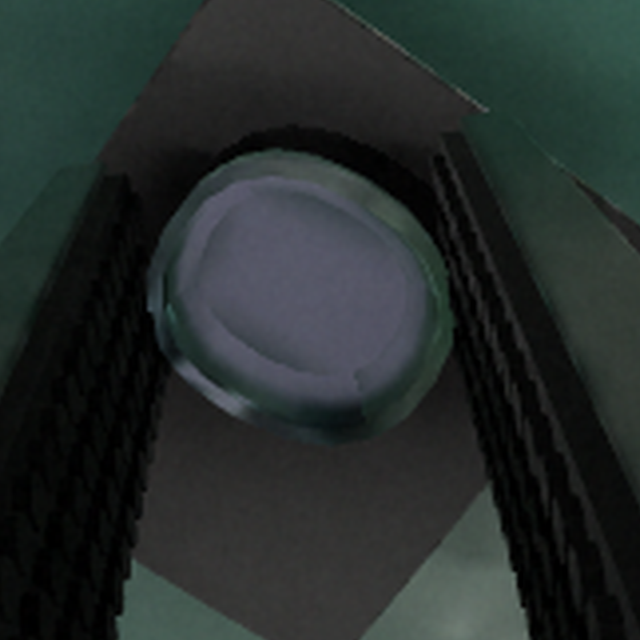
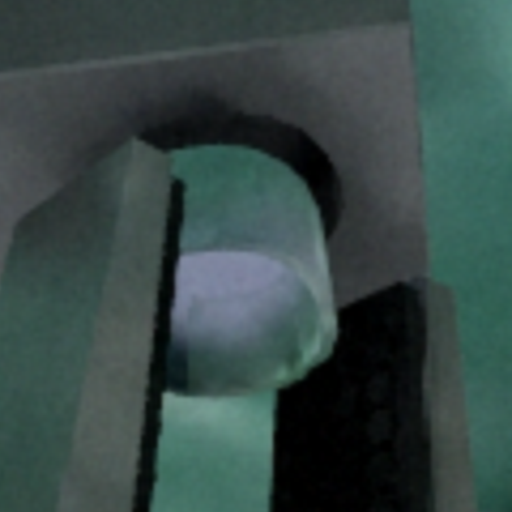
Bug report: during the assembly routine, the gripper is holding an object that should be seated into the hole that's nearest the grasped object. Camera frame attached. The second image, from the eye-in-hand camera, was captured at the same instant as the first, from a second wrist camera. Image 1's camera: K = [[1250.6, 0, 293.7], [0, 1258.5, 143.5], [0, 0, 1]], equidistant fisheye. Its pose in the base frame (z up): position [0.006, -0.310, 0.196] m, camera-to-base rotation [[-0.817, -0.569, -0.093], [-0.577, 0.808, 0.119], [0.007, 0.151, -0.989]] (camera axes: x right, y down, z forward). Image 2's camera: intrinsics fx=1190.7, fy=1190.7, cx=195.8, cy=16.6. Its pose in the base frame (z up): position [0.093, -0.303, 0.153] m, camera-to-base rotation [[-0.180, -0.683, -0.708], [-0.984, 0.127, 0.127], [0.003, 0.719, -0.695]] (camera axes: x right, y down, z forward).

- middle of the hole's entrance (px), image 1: x=319, y=263
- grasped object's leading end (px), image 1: x=303, y=279
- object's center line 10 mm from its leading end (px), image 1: x=301, y=299
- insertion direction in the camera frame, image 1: [-0.01, -0.15, 0.99]
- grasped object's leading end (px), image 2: x=213, y=224
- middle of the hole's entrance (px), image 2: x=227, y=197
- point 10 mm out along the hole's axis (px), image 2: x=229, y=275
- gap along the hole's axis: 4 mm
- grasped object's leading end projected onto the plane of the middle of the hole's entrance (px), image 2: x=213, y=193
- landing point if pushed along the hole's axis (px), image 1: x=303, y=268
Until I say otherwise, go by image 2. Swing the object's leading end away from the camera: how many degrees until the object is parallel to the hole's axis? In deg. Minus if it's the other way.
-5
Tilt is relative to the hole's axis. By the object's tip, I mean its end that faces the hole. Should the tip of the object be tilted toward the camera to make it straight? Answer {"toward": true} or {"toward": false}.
{"toward": true}
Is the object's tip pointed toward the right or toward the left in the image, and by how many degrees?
Toward the left, 2°
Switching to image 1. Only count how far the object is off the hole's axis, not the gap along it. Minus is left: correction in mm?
2 mm
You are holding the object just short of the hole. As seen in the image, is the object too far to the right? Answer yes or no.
No
